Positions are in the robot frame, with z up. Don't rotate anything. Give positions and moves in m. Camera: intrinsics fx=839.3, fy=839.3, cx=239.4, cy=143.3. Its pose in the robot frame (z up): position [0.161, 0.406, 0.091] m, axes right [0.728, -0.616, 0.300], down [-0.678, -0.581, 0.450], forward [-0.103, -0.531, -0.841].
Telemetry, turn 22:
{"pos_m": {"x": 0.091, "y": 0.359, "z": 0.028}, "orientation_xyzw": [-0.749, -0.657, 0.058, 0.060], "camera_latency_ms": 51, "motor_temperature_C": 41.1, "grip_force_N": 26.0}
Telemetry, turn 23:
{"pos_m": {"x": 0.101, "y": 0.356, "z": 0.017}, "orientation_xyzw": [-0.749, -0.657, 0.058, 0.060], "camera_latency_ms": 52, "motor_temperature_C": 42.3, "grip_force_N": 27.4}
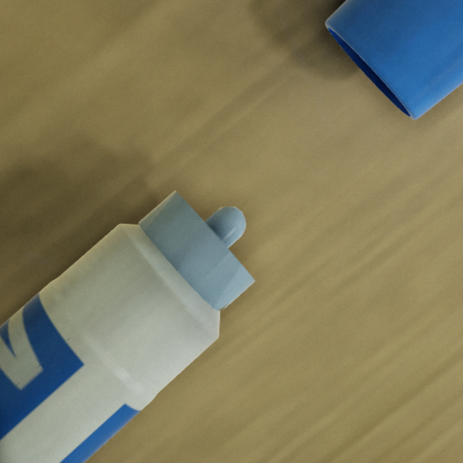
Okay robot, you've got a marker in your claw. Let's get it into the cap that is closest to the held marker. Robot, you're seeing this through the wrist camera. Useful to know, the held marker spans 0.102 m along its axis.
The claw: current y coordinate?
0.356 m
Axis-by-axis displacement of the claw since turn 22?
{"x": 0.010, "y": -0.003, "z": -0.011}
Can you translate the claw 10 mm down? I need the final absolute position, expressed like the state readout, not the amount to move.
{"x": 0.101, "y": 0.356, "z": 0.007}
